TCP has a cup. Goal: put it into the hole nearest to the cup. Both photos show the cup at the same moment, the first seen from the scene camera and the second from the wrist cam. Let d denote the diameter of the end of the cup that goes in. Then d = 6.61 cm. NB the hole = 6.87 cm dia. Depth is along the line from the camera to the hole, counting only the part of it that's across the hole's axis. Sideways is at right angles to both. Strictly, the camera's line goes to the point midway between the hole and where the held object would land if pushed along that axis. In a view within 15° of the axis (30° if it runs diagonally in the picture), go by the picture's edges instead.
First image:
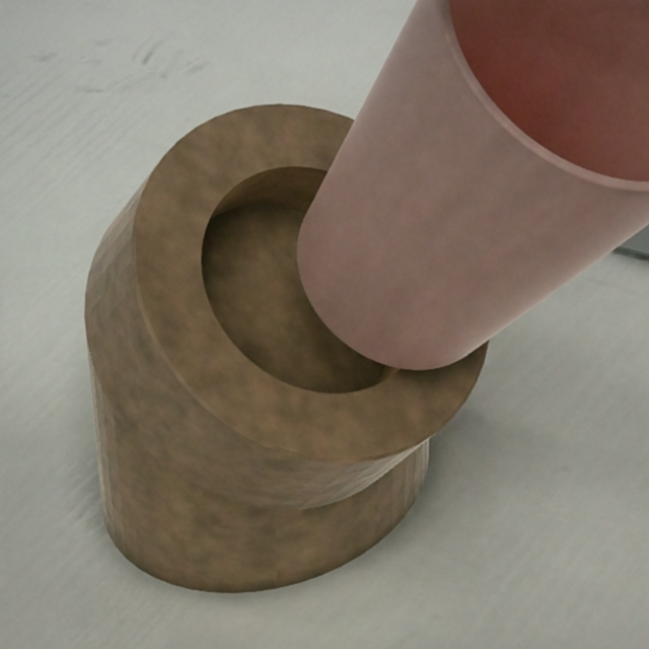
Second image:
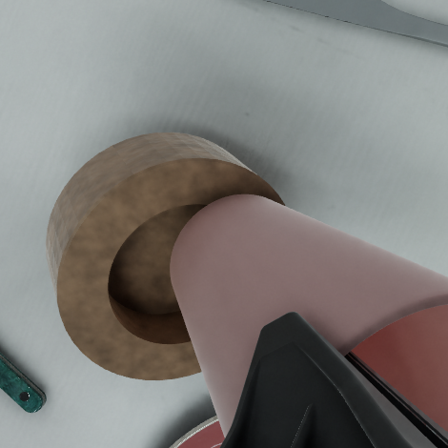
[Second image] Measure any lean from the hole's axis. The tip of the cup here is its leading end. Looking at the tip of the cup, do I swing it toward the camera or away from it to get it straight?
Toward
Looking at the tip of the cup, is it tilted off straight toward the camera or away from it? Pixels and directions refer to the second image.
Away
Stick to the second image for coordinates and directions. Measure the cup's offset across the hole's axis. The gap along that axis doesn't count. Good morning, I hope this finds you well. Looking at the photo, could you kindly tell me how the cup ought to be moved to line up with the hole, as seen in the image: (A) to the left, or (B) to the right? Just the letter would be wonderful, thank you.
A
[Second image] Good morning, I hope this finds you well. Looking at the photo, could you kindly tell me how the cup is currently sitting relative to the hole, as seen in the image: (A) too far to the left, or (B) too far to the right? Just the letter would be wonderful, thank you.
B
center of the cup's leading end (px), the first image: (395, 274)
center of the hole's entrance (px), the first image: (316, 278)
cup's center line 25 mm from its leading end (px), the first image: (431, 232)
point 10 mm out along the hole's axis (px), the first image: (330, 264)
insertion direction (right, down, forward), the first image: [-0.39, 0.37, 0.84]
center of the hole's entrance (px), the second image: (187, 277)
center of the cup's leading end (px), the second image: (235, 258)
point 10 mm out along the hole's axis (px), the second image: (194, 288)
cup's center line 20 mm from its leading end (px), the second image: (253, 277)
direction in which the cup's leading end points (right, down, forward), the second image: [-0.40, -0.31, 0.87]
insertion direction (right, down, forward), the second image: [-0.42, -0.37, 0.83]
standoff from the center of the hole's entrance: 4.2 mm
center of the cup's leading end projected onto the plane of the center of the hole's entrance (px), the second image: (232, 254)
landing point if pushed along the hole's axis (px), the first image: (389, 280)
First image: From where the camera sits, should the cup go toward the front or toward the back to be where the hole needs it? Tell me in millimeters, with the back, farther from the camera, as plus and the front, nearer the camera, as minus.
-16.9 mm
